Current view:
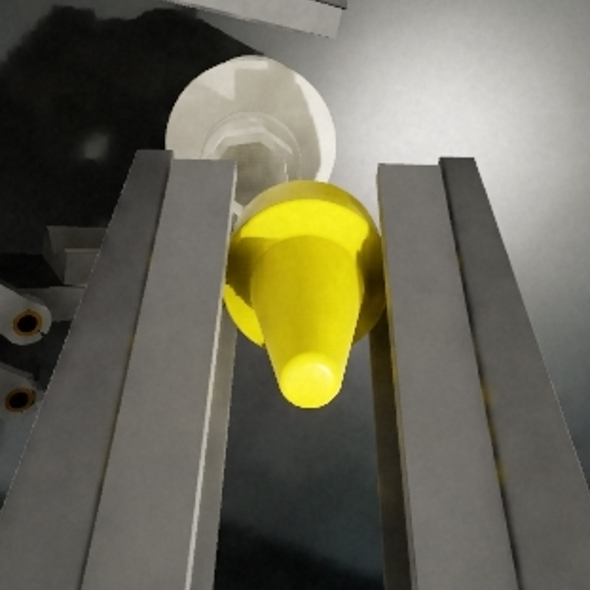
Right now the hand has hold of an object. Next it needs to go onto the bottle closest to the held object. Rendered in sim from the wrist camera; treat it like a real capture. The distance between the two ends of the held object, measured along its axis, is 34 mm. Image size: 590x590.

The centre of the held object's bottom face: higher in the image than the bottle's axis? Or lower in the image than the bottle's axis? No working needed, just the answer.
Lower
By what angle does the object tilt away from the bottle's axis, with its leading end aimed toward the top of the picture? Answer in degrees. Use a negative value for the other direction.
1
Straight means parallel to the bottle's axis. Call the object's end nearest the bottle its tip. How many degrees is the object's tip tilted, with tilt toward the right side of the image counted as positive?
4°
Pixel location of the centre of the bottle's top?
(250, 180)
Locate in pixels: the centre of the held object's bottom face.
(305, 252)
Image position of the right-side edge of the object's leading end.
(380, 251)
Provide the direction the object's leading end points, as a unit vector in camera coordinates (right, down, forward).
[-0.03, -0.29, 0.96]
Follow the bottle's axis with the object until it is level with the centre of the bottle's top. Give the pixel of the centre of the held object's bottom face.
(296, 215)
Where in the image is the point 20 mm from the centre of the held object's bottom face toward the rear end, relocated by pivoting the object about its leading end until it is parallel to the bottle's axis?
(319, 311)
